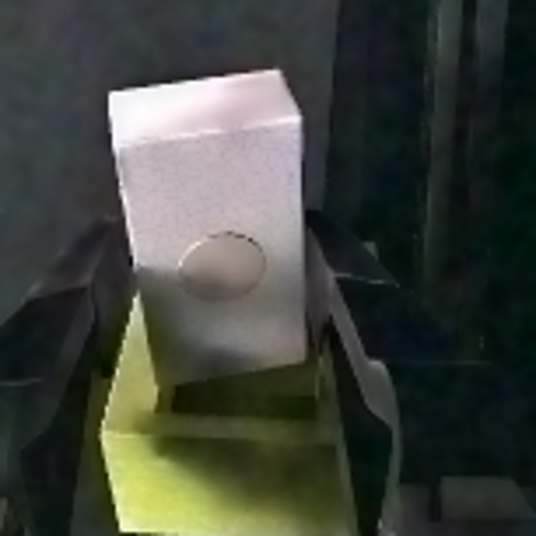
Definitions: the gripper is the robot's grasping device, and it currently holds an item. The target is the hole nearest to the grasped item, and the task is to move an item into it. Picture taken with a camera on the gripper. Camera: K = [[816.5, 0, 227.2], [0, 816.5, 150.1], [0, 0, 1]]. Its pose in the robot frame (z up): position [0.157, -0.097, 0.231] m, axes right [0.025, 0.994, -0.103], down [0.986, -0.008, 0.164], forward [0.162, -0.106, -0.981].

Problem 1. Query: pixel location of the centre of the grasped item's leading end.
[225, 344]
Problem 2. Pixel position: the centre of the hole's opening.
[239, 379]
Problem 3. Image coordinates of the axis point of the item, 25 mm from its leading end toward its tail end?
[218, 269]
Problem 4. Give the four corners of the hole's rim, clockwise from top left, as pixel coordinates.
[168, 342], [318, 348], [318, 421], [154, 413]
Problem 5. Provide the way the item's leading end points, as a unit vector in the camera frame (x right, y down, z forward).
[0.07, 0.82, 0.57]
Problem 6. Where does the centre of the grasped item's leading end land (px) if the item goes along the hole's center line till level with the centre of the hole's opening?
[225, 348]
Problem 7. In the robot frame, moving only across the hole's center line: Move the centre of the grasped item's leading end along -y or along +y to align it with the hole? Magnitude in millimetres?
4.0 mm +y
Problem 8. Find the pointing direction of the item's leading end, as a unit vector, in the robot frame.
[0.90, 0.00, -0.43]
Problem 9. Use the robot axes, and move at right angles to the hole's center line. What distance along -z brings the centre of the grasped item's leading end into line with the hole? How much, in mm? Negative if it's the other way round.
-8.6
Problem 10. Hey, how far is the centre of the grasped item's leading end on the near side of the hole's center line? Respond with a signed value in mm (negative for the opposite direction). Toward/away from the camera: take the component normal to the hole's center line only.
-10.0
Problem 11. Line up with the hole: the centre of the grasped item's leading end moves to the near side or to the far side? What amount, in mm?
10.0 mm to the near side
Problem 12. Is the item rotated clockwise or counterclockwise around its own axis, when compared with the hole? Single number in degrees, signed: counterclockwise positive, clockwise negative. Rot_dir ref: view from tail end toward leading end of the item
15
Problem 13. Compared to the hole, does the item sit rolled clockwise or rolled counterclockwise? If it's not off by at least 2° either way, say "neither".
counterclockwise
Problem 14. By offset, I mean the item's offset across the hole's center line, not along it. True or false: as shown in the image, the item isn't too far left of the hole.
False
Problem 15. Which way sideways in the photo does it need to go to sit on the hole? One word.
right
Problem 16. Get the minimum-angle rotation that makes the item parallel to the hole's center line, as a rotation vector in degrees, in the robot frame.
[0, 0, -1]
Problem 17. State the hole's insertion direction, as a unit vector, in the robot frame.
[0.91, -0.02, -0.42]
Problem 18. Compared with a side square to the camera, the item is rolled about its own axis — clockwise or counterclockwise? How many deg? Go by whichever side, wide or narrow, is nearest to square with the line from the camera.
5° counterclockwise
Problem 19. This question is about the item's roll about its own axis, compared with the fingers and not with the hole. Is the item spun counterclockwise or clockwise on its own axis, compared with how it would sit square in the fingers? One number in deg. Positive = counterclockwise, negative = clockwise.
9
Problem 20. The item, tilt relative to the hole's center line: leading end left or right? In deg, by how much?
1° right
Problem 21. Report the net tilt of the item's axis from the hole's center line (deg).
1
